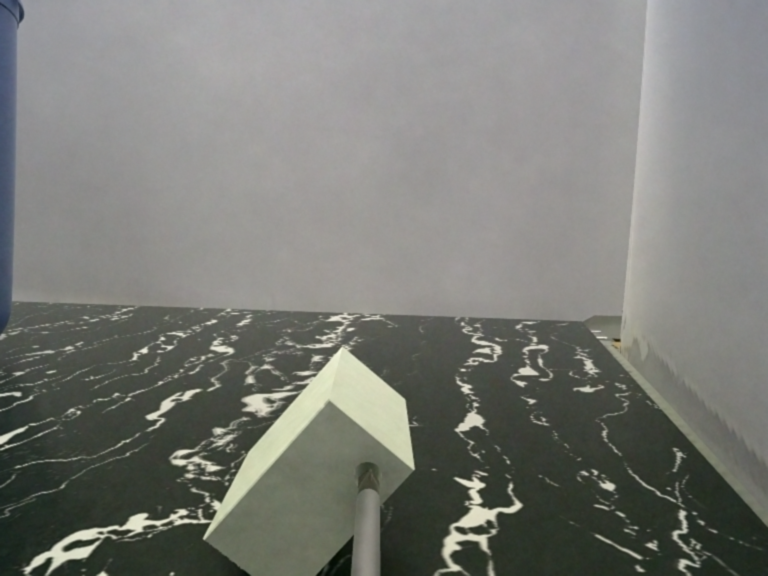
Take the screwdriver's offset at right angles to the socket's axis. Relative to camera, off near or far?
Near
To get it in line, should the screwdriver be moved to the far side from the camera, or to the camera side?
To the far side from the camera, 2.3 mm.
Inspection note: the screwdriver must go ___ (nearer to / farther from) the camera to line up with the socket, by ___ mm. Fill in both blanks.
Farther from, 2.3 mm
